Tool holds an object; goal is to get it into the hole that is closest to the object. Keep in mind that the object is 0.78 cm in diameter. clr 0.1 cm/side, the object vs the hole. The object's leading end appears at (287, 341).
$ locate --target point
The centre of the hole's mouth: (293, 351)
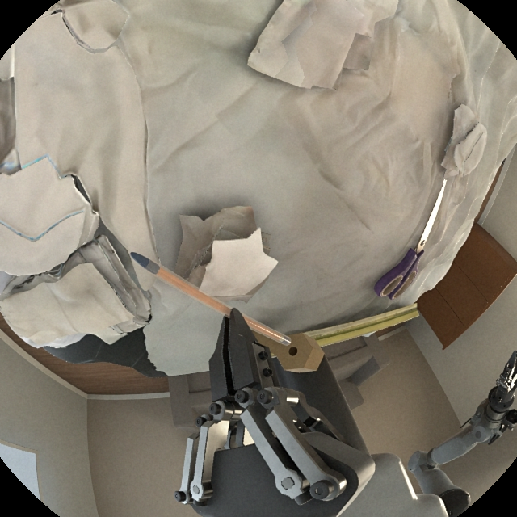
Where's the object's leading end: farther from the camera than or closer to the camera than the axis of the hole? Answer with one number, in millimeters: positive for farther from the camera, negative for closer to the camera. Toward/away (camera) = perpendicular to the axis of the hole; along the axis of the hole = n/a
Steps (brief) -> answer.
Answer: Leading end at (287, 341), hole at (293, 351)
Gap along the axis ≈ 33.1 mm
Pushed straight in, it lands at (303, 347)
Its miss has a component of 8.4 px closer to the camera
Scale that way ≈ 0.88 px/mm
Offset = 8.4 / 0.88 = 9.5 mm
Answer: -9.5
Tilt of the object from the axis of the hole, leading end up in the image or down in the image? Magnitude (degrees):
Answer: Down, 2°
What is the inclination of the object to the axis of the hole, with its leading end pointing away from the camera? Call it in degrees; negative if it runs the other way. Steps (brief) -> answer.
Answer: If it were straight, the object would be seen about 30° from end-on
It's seen about 39° from end-on
Its rear end leans 39 - 30 = 9° farther from the camera, so its leading end points closer to the camera
Answer: -9
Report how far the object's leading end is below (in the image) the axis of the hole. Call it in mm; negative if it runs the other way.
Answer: -6.8
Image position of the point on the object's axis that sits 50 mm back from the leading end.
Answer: (248, 322)
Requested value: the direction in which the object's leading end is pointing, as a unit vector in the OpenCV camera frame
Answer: [0.65, 0.52, 0.55]
